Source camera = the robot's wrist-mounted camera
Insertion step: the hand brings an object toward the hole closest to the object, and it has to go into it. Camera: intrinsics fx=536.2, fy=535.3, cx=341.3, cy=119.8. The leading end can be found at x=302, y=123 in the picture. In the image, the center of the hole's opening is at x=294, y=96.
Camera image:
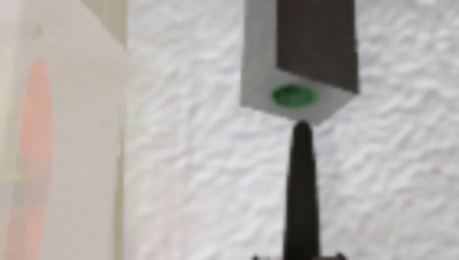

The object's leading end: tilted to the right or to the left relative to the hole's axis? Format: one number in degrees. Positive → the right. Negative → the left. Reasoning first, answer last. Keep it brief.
Leading end at x=302, y=123
30 mm back along its center line: x=302, y=234
If it were straight, that would be at x=302, y=234
The difference has a component of 0.3 px to the left
At about 4.2 px/mm, that's 0.3 / 4.2 = 0.1 mm
Its back end leans asin(0.1 / 30) = 0° that way
=> 0
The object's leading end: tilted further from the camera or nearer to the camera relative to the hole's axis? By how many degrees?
0°
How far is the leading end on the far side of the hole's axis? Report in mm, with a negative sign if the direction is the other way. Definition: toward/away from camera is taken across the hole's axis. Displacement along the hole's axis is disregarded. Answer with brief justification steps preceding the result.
Leading end at x=302, y=123, hole at x=294, y=96
Gap along the axis ≈ 4.3 mm
Pushed straight in, it lands at x=301, y=109
Its miss has a component of 12.7 px further from the camera
Scale that way ≈ 1.91 px/mm
Offset = 12.7 / 1.91 = 6.6 mm
=> 6.6
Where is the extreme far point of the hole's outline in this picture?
x=294, y=107
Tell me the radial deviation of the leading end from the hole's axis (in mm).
7.0
